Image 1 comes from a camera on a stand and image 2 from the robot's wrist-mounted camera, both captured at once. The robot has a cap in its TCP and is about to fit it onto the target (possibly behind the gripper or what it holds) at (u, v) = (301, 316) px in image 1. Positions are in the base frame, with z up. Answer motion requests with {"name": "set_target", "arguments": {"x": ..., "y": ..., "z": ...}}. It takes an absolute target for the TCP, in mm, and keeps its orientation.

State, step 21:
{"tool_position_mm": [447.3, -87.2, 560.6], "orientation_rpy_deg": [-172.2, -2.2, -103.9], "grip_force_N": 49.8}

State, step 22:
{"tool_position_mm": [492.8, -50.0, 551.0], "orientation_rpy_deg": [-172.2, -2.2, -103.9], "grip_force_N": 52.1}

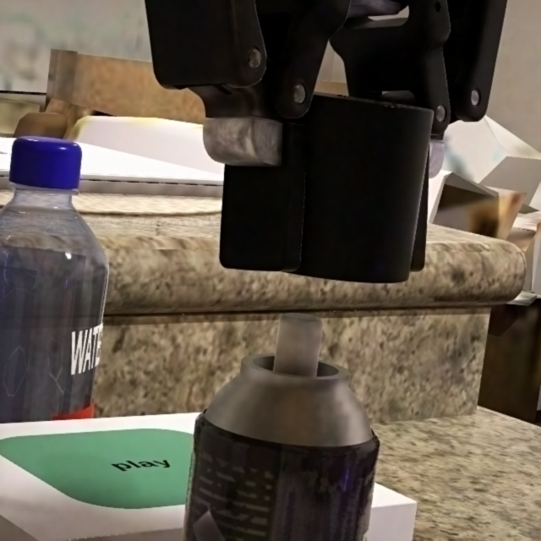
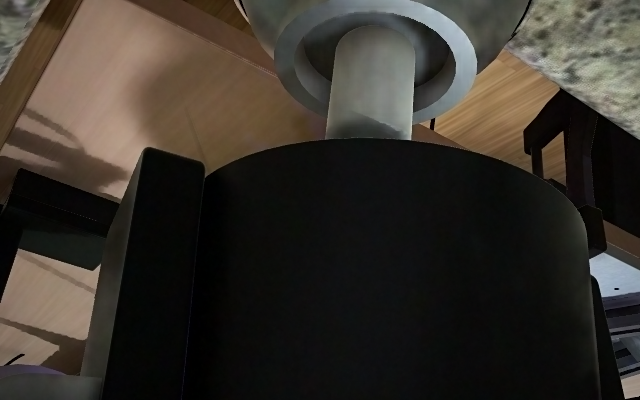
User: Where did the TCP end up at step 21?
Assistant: [447.3, -87.2, 560.6]
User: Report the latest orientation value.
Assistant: [-172.2, -2.2, -103.9]
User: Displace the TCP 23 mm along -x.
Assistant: {"name": "set_target", "arguments": {"x": 469.8, "y": -50.0, "z": 551.0}}
